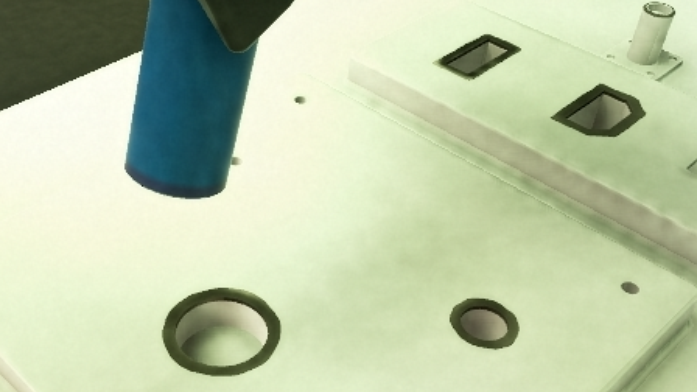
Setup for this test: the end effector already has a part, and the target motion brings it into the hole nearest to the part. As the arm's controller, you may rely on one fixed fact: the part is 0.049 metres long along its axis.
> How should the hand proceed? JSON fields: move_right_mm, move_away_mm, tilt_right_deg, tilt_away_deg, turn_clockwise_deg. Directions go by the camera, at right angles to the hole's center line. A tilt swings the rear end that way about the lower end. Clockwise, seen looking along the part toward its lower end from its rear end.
{"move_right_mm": 6.6, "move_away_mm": -0.5, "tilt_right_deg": -13, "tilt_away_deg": -13, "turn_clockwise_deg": 0}
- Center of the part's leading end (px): (175, 176)
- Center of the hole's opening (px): (221, 330)
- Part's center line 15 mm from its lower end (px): (192, 84)
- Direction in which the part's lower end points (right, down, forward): [-0.22, 0.84, 0.49]
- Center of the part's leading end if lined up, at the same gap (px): (218, 177)
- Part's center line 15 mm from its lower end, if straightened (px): (169, 93)
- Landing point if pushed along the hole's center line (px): (185, 330)
